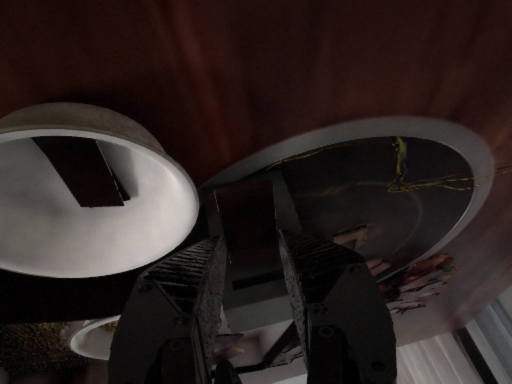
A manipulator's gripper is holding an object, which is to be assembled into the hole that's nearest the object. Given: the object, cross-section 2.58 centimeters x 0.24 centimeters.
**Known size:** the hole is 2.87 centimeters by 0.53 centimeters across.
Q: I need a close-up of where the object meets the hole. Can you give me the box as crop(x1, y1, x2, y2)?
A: crop(160, 140, 330, 310)
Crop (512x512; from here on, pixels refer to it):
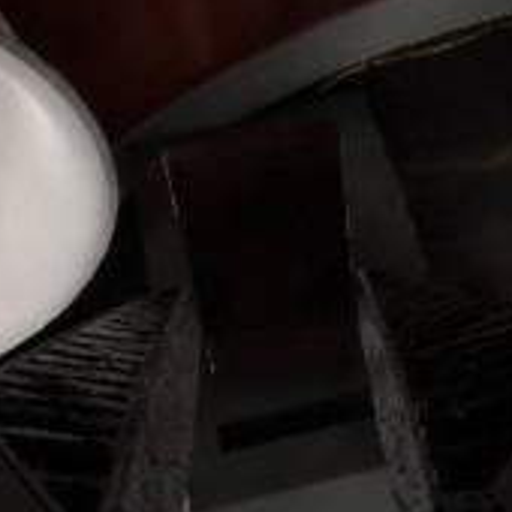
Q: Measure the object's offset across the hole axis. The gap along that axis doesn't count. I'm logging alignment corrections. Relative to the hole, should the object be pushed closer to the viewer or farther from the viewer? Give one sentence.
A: It should be pushed closer to the viewer.
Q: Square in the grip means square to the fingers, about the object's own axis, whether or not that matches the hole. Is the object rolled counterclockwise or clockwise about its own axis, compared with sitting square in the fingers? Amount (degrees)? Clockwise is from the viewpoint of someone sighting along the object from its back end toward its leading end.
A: Counterclockwise, 7°
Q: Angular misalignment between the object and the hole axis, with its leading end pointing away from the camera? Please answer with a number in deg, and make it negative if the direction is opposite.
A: -8
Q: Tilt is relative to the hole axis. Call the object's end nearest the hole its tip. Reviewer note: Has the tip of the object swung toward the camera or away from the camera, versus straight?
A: The tip has swung 8° toward the camera.
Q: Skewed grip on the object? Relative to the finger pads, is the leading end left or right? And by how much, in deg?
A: Right, 1°
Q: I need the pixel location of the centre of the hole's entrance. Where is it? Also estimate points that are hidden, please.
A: [298, 420]
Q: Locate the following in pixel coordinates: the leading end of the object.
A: [286, 364]
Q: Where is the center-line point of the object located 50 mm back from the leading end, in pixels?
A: [256, 166]
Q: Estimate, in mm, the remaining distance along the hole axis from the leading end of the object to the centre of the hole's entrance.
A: 2.7 mm
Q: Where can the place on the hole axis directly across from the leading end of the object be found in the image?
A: [297, 413]
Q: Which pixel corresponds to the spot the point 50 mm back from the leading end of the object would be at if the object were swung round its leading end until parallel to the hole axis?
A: [265, 203]
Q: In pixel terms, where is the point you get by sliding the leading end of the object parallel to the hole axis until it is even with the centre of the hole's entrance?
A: [287, 371]
